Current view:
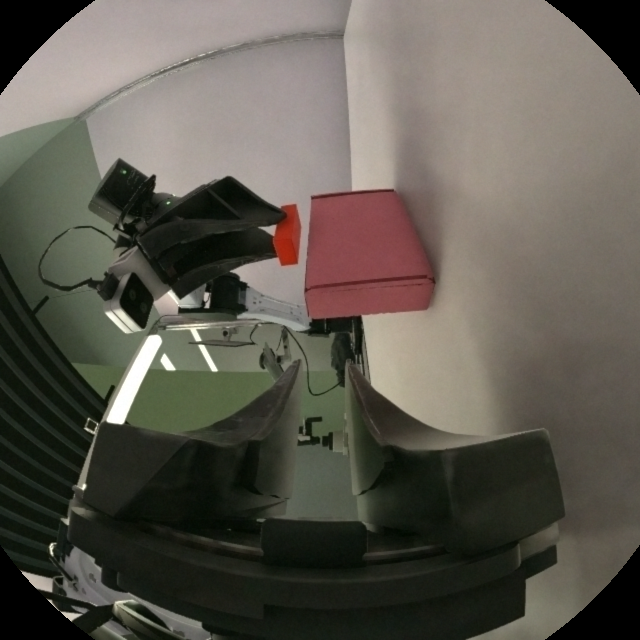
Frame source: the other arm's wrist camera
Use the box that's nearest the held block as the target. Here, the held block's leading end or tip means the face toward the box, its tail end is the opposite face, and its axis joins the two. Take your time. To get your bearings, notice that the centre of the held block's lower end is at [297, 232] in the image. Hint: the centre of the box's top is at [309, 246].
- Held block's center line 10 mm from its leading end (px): [284, 233]
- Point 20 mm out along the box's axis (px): [285, 248]

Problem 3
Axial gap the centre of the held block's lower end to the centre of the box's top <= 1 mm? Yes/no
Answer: No
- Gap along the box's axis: 8.7 mm
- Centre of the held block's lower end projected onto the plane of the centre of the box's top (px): [308, 231]

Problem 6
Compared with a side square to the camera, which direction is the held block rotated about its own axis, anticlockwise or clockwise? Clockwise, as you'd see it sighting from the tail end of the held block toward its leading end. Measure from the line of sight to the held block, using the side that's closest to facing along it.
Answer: Clockwise

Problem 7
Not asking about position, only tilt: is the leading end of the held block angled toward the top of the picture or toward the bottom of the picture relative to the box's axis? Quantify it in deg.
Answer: Up, 2.8°

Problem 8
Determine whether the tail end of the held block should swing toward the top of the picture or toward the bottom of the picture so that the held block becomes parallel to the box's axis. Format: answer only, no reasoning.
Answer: Up

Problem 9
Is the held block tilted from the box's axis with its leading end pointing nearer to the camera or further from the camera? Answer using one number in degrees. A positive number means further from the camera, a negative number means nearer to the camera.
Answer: -1.9
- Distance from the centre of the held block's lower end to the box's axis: 13.2 mm
